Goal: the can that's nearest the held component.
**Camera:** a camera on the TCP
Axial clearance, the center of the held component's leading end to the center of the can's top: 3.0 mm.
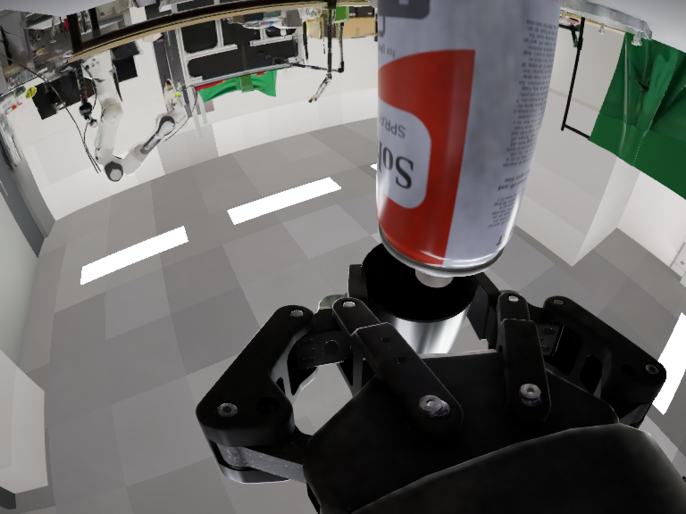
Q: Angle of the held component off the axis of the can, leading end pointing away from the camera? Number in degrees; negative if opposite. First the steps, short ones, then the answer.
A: Leading end at (419, 273)
50 mm back along its center line: (406, 336)
If it were straight, that would be at (408, 338)
The difference has a component of 2.3 px farther from the camera
At about 1.47 px/mm, that's 2.3 / 1.47 = 1.6 mm
Its back end leans asin(1.6 / 50) = 2° that way, so its leading end points closer to the camera
=> -2

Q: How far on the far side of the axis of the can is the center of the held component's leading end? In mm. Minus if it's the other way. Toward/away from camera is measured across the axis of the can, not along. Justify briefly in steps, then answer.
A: Leading end at (419, 273), can at (434, 274)
Gap along the axis ≈ 3.0 mm
Pushed straight on, it lands at (420, 269)
Its miss has a component of 3.1 px farther from the camera
Scale that way ≈ 1.57 px/mm
Offset = 3.1 / 1.57 = 2.0 mm
=> 2.0

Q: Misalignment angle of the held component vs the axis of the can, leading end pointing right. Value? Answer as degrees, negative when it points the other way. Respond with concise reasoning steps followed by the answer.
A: Leading end at (419, 273)
50 mm back along its center line: (406, 336)
If it were straight, that would be at (408, 338)
The difference has a component of 1.6 px left
At about 1.8 px/mm, that's 1.6 / 1.8 = 0.9 mm
Its back end leans asin(0.9 / 50) = 1° that way, so its leading end points right
=> 1
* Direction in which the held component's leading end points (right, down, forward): [-0.03, -0.72, -0.69]
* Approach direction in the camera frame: [-0.03, -0.75, -0.66]
